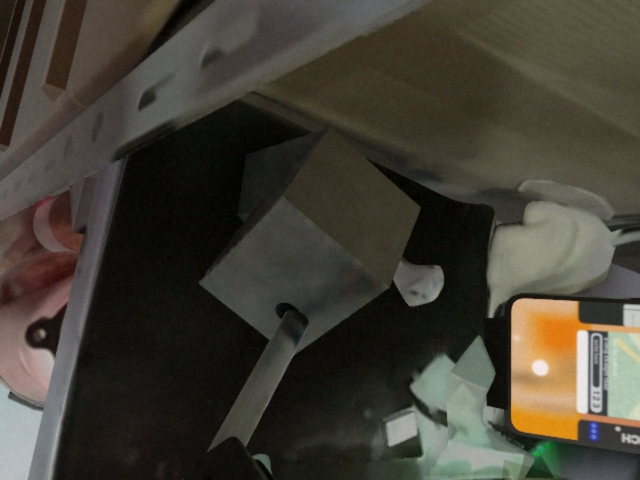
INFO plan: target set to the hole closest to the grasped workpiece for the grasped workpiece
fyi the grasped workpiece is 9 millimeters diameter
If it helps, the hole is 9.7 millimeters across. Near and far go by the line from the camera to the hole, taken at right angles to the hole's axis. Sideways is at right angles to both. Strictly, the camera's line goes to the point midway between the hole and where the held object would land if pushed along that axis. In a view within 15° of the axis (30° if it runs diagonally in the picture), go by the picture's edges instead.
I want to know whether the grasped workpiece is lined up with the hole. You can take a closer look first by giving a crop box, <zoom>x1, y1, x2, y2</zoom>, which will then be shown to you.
<zoom>250, 260, 370, 380</zoom>
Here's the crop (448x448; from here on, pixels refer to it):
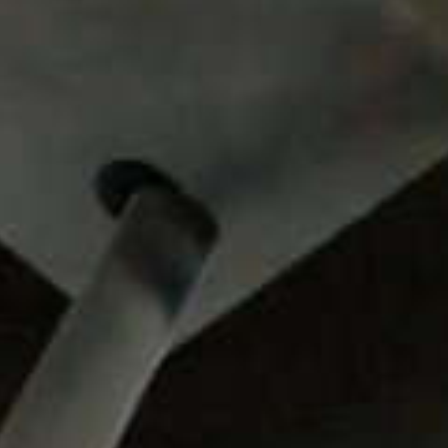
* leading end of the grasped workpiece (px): (184, 204)
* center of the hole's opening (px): (141, 198)
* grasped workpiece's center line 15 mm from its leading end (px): (116, 330)
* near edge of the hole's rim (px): (157, 167)
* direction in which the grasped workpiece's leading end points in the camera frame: [0.38, -0.66, 0.64]
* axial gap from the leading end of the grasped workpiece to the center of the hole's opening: 2.3 mm
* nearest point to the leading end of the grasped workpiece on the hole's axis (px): (132, 214)
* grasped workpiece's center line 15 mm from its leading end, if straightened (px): (122, 319)
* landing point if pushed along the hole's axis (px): (193, 188)
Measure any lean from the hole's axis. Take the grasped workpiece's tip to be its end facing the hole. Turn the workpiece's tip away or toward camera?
away
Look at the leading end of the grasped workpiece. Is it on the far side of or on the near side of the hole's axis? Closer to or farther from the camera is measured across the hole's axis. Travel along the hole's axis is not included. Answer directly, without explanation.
near side
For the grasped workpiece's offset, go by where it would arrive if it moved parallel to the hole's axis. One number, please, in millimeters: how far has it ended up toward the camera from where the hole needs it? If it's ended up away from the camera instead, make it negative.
+4.8 mm
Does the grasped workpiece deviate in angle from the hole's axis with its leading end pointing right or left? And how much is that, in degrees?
0°
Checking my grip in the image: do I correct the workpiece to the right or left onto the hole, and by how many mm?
Left, 3.8 mm
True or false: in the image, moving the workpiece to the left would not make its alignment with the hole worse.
True
